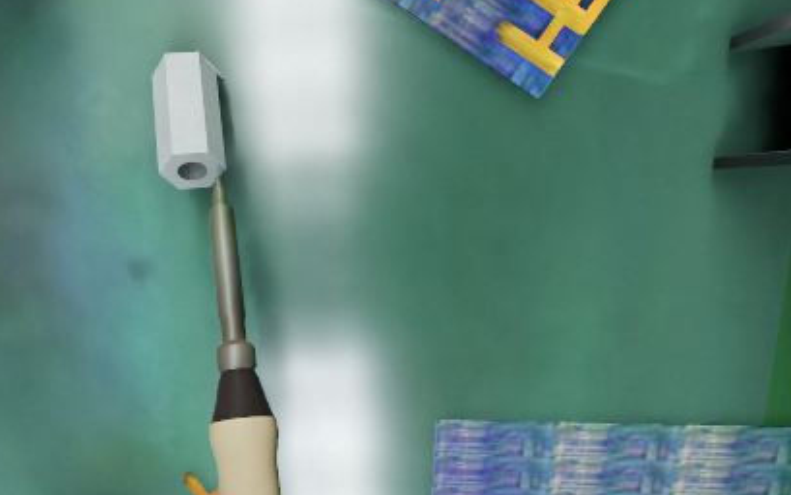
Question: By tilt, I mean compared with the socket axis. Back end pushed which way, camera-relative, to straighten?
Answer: Toward the camera.
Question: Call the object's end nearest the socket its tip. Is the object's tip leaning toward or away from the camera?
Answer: It's leaning toward the camera.
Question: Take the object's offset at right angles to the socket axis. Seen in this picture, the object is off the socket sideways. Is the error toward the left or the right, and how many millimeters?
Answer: Toward the right, 7.7 mm
